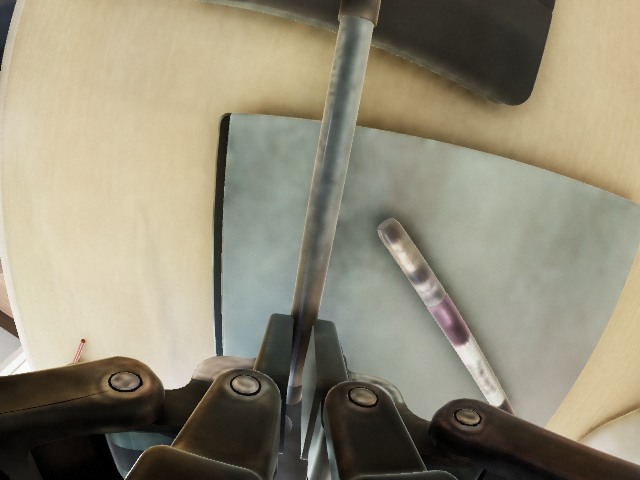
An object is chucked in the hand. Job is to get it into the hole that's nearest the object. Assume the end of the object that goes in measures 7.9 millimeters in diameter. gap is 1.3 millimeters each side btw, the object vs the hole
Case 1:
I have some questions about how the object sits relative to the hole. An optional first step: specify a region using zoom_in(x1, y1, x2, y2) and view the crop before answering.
zoom_in(220, 300, 370, 450)
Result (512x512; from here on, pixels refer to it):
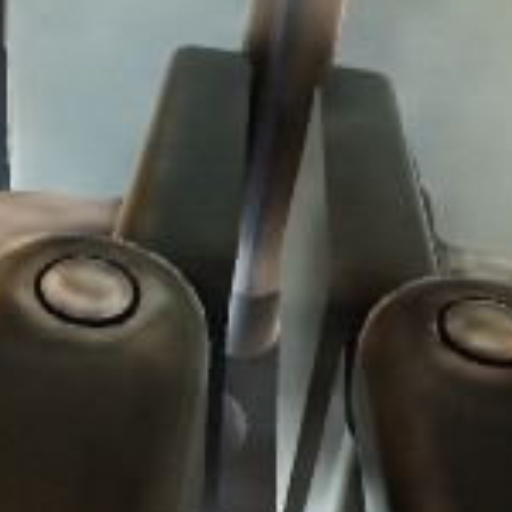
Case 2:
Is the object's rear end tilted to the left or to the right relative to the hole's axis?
Right
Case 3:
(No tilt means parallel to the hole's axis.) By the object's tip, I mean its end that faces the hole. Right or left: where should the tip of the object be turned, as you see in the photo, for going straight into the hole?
right
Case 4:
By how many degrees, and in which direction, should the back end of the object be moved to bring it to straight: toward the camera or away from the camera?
13°, toward the camera
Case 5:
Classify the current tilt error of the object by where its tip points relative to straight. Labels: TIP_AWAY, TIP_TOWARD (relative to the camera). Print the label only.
TIP_TOWARD
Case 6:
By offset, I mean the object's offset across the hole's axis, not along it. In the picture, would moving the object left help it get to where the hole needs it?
Yes
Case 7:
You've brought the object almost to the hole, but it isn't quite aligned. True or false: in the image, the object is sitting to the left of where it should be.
False
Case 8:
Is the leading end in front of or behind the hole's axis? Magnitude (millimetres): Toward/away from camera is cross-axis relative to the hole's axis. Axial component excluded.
2.3 mm behind
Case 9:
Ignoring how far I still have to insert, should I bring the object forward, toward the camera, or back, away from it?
I should bring it forward.
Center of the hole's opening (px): (199, 426)
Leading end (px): (237, 334)
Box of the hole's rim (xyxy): [153, 385, 246, 468]
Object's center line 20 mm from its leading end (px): (262, 195)
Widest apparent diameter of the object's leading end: 78 px
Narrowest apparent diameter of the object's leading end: 57 px
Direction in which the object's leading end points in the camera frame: [-0.17, 0.92, 0.35]
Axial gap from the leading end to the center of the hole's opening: 18.7 mm
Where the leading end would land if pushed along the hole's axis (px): (245, 402)
